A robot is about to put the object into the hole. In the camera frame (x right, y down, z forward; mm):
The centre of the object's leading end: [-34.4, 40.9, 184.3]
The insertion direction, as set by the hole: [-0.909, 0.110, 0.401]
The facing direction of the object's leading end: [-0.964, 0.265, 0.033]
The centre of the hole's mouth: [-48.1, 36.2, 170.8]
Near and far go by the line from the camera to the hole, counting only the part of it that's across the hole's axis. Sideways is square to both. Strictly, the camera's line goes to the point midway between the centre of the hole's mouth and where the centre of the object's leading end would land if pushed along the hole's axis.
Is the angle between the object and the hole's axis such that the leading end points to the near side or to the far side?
Near side
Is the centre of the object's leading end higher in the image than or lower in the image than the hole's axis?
Lower
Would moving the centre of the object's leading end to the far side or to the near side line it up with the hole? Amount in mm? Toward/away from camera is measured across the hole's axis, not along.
Near side, 19 mm
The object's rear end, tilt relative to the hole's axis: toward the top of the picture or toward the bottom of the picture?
Up
